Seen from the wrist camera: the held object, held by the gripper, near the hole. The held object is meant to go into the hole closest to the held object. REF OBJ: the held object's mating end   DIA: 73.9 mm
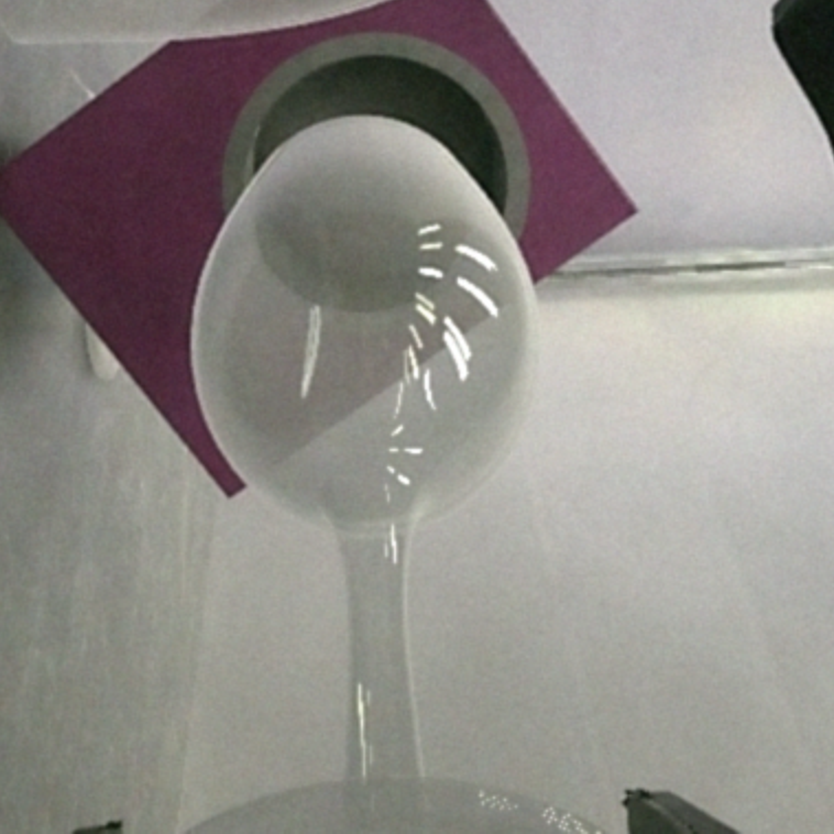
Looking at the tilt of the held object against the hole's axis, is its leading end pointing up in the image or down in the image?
up
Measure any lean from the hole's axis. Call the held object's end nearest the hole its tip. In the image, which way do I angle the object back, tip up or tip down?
Tip down
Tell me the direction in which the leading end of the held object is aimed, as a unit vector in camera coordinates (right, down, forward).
[-0.01, -0.39, 0.92]
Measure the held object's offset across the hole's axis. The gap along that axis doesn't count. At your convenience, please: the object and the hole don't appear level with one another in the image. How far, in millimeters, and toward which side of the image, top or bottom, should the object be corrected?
Toward the top, 3.9 mm
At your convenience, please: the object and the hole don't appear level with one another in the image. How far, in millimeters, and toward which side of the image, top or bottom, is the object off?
Toward the bottom, 3.9 mm
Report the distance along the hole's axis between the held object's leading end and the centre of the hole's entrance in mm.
Unclear from nearly end-on: probably 10 to 45 mm. A look from the side would help.
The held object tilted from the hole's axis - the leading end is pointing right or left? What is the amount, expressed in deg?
left, 1 degree
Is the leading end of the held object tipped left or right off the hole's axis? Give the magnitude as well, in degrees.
left, 1 degree
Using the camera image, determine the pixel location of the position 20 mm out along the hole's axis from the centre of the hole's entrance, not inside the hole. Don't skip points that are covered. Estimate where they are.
[377, 201]
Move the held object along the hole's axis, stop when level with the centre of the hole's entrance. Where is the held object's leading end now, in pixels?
[359, 199]
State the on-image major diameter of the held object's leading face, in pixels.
228 px
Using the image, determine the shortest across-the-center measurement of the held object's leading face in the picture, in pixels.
202 px
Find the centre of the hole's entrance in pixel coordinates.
[375, 186]
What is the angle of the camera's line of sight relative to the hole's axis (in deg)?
12 degrees
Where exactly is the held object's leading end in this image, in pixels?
[360, 220]
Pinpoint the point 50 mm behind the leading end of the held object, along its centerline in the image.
[365, 320]
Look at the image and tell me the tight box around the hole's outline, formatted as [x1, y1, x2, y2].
[244, 55, 506, 312]
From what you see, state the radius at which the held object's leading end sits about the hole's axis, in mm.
6.1 mm
